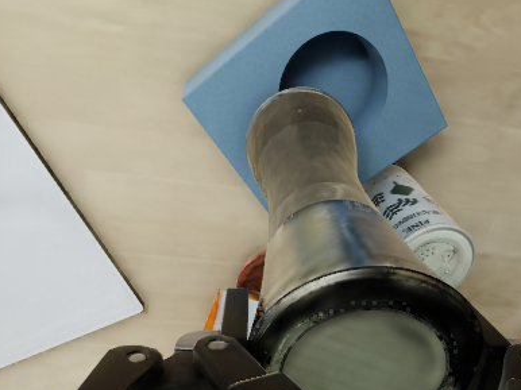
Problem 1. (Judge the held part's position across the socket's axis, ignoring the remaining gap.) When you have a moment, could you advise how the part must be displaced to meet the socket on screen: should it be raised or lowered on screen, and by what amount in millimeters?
Raised, 24.1 mm

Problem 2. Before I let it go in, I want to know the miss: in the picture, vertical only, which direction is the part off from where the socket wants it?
Down

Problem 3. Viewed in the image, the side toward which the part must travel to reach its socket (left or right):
Right

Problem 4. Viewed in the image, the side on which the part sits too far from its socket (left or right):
Left

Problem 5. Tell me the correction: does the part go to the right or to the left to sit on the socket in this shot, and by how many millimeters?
To the right, 20.5 millimeters

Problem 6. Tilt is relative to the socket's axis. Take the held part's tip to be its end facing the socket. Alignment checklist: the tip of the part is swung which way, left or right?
right

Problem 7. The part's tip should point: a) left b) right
a

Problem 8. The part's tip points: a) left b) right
b
